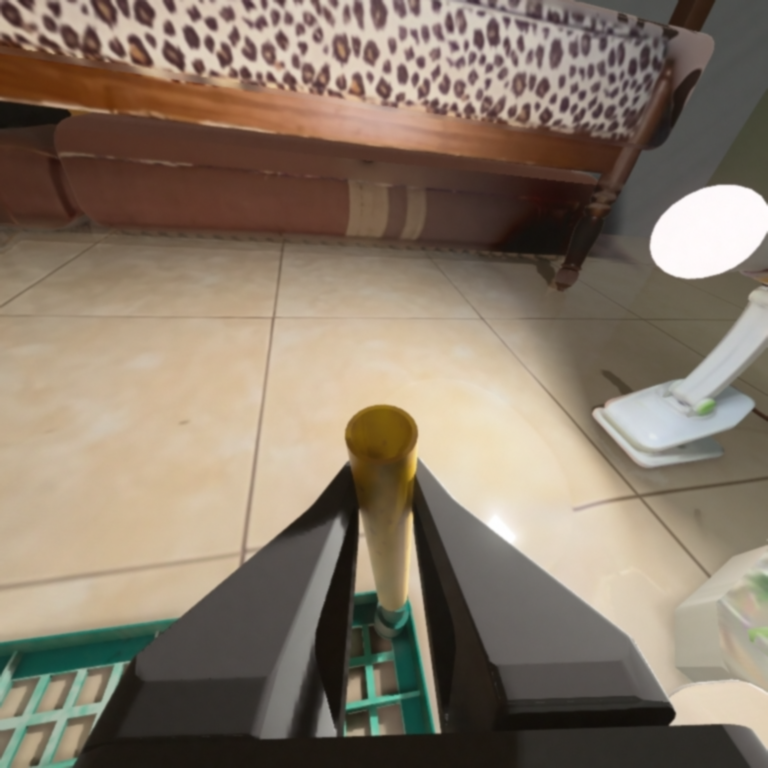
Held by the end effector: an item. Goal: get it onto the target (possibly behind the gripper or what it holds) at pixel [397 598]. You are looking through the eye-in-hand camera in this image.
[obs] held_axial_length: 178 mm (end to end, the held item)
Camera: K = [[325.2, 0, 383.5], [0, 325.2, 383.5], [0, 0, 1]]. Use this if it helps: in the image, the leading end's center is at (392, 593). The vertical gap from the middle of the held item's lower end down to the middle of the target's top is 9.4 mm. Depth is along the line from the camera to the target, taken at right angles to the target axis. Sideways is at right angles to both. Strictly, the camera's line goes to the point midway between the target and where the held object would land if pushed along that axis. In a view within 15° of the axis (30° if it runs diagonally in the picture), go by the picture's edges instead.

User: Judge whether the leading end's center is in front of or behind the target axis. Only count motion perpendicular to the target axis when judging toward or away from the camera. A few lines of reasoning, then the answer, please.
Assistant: Leading end at (392, 593), target at (397, 598)
Gap along the axis ≈ 9.4 mm
Pushed straight on, it lands at (390, 598)
Its miss has a component of 3.0 px toward the viewer
Scale that way ≈ 1.62 px/mm
Offset = 3.0 / 1.62 = 1.9 mm
=> In front
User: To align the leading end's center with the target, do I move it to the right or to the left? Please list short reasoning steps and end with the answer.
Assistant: Leading end at (392, 593), target at (397, 598)
Gap along the axis ≈ 9.4 mm
Pushed straight on, it lands at (390, 598)
Its miss has a component of 6.2 px to the left
Scale that way ≈ 1.54 px/mm
Offset = 6.2 / 1.54 = 4.0 mm
=> Right
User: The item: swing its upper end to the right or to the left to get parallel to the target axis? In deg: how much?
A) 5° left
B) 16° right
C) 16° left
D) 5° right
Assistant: D
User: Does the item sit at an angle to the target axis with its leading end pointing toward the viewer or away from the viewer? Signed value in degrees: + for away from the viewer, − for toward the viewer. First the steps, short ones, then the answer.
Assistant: Leading end at (392, 593)
50 mm back along its center line: (390, 571)
If it were straight, that would be at (403, 560)
The difference has a component of 14.9 px toward the viewer
At about 1.85 px/mm, that's 14.9 / 1.85 = 8.1 mm
Its upper end leans asin(8.1 / 50) = 9° that way, so its leading end points away from the viewer
=> 9
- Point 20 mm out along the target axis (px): (401, 587)
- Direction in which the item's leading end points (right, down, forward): [0.03, 0.70, 0.71]
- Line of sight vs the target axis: 19°
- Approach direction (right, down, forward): [-0.11, 0.77, 0.63]
